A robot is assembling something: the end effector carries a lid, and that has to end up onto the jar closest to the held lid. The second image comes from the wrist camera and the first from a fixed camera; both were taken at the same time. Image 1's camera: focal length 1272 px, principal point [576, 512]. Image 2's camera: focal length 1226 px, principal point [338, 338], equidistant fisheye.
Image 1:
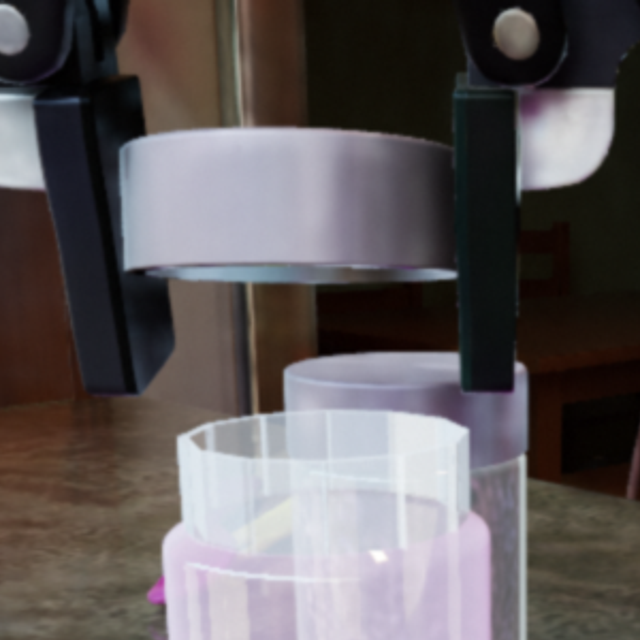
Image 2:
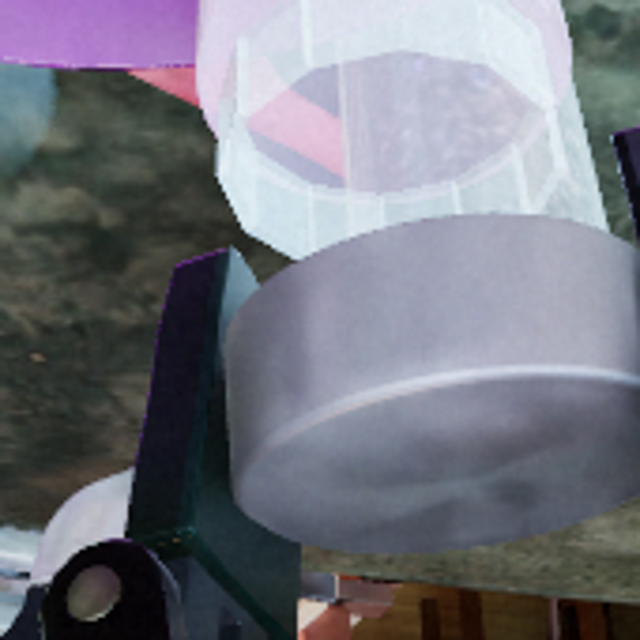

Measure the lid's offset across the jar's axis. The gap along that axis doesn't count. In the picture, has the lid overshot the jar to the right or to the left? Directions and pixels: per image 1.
It has overshot to the left.

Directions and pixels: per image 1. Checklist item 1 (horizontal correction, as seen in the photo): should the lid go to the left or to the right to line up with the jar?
Right

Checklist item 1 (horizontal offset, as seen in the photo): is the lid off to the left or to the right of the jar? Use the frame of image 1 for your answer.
Left

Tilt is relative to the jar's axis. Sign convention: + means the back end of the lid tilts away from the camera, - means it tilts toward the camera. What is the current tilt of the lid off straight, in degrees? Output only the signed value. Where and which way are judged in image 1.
+7

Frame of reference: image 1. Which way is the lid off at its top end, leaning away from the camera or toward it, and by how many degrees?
Away from the camera, 7°

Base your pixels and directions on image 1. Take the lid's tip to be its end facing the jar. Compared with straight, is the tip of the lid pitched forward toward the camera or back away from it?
The tip is pitched forward toward the camera.

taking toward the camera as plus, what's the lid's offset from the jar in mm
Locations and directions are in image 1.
-3.3 mm

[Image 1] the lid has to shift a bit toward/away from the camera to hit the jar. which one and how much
toward, 3.3 mm

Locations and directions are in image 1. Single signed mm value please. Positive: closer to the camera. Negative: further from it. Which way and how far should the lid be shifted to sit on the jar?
3.3
